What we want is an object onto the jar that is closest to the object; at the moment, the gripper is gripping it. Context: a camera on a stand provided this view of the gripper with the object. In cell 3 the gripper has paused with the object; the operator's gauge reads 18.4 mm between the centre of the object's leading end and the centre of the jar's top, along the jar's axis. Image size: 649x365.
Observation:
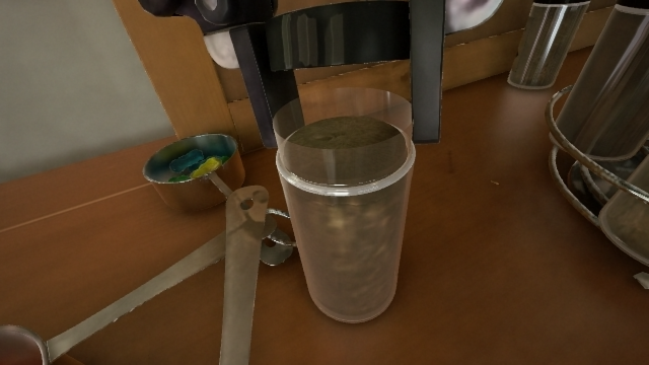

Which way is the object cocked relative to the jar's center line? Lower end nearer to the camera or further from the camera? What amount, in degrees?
nearer, 14.9 degrees

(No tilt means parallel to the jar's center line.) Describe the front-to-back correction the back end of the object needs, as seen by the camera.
Leaning toward the camera

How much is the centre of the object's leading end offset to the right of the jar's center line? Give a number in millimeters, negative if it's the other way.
1

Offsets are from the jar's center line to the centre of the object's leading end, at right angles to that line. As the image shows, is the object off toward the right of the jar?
Yes

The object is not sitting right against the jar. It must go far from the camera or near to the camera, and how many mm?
Near to the camera, by 16 mm.

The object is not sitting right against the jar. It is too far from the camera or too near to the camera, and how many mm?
Too far from the camera, by 16 mm.
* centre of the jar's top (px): (343, 142)
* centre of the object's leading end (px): (343, 65)
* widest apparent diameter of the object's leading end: 148 px
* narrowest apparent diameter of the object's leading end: 0 px
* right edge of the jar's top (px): (404, 138)
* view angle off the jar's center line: 59.6 degrees
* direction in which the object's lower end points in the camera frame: [0.08, 0.91, 0.40]
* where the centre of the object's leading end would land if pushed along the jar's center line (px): (345, 119)
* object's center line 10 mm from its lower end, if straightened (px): (341, 28)
